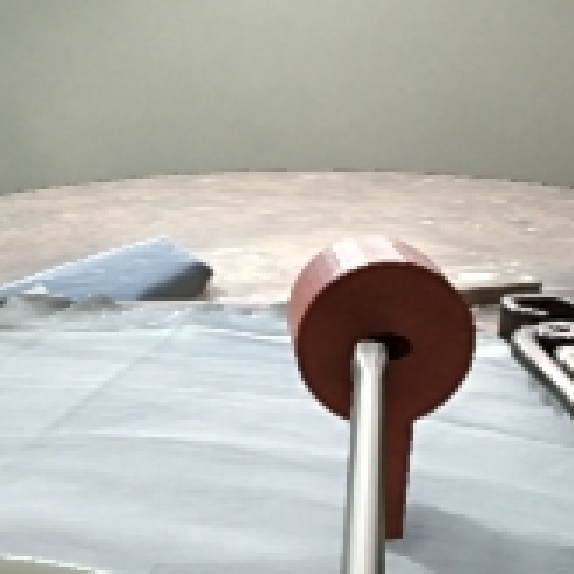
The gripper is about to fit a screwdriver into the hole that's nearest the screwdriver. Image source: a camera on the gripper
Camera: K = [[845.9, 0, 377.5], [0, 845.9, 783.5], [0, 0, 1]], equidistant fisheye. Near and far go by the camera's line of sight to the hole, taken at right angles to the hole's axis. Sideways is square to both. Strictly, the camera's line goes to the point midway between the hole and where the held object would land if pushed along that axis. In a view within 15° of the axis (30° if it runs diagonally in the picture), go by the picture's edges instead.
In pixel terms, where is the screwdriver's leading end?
x=370, y=344
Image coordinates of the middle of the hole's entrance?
x=387, y=347
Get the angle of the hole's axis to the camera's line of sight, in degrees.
22°
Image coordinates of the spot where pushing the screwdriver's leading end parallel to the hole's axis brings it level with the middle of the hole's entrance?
x=369, y=342
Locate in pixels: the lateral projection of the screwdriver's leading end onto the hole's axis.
x=388, y=349
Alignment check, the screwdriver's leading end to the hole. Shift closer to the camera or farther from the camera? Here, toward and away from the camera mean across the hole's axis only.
Farther
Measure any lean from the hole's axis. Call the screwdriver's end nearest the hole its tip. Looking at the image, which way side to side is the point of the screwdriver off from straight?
Right
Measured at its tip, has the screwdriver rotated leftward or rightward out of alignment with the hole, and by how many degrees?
Rightward, 9°
